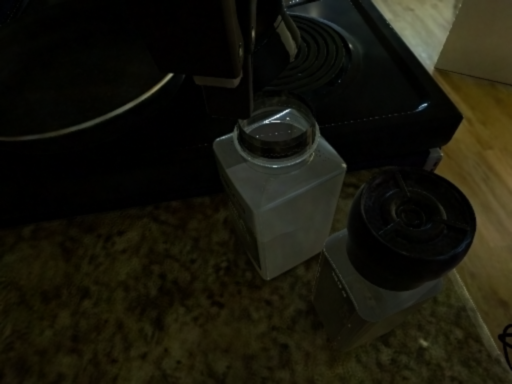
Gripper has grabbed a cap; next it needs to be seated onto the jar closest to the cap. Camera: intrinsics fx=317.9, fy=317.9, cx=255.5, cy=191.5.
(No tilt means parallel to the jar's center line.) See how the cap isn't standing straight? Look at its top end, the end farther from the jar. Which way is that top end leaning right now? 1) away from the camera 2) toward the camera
1
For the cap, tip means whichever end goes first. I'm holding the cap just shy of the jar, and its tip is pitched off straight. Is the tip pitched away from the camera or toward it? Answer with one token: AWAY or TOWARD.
TOWARD
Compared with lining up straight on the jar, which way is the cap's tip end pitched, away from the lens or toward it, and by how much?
Toward the lens, 3°
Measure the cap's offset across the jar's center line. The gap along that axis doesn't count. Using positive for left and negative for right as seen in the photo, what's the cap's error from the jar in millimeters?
+11.3 mm
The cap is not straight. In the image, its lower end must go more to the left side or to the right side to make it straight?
left
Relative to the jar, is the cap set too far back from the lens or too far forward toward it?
Too far forward toward the lens, 1.8 mm.
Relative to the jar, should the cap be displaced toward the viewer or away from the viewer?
Away from the viewer
